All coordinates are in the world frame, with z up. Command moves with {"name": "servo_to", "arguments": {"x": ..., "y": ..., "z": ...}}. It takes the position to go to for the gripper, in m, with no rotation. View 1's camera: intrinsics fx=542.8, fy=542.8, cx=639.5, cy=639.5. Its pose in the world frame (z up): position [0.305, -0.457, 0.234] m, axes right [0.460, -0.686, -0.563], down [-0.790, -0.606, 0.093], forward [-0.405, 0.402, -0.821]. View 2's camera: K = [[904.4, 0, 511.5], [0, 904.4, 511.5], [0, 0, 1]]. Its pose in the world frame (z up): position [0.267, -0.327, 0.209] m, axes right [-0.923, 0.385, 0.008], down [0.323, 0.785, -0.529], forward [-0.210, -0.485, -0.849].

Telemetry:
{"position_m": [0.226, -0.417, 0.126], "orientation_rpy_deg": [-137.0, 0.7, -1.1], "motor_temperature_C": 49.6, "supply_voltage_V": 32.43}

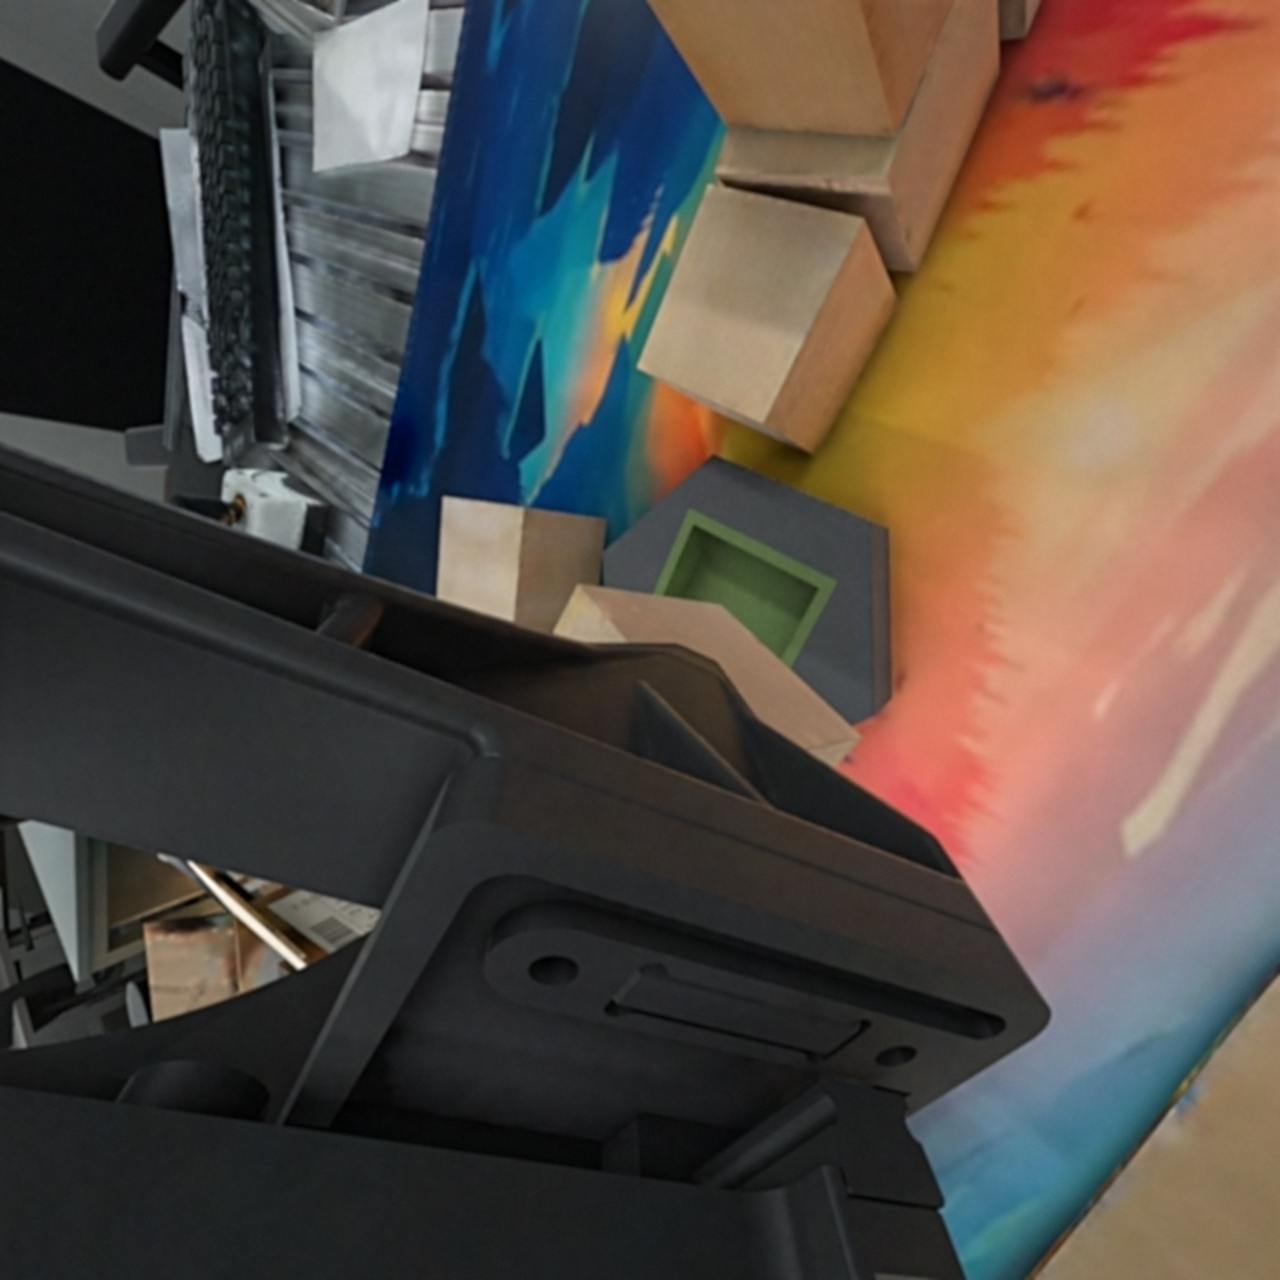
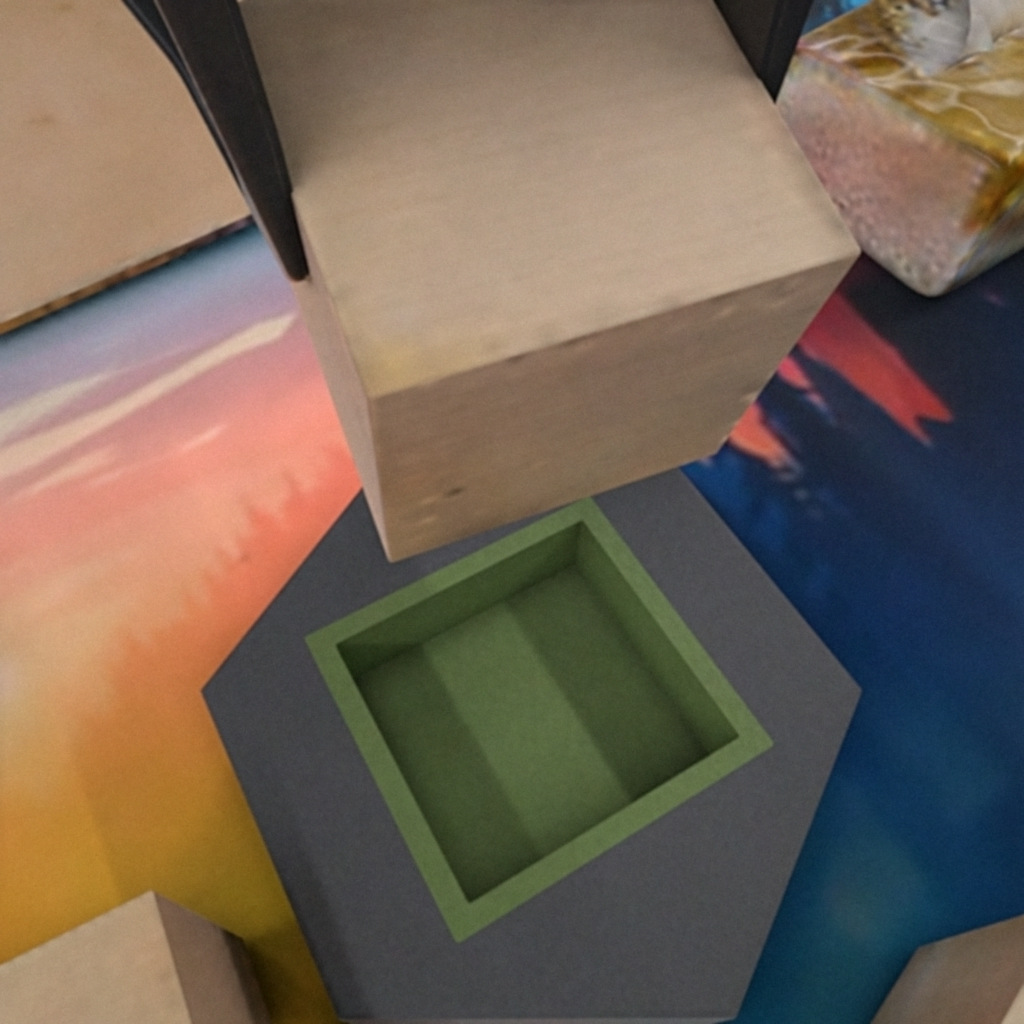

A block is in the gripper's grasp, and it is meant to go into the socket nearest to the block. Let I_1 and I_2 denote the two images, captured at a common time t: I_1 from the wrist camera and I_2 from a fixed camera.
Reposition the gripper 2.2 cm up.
{"name": "servo_to", "arguments": {"x": 0.226, "y": -0.417, "z": 0.148}}

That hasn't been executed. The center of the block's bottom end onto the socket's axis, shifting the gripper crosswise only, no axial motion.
{"name": "servo_to", "arguments": {"x": 0.236, "y": -0.376, "z": 0.126}}
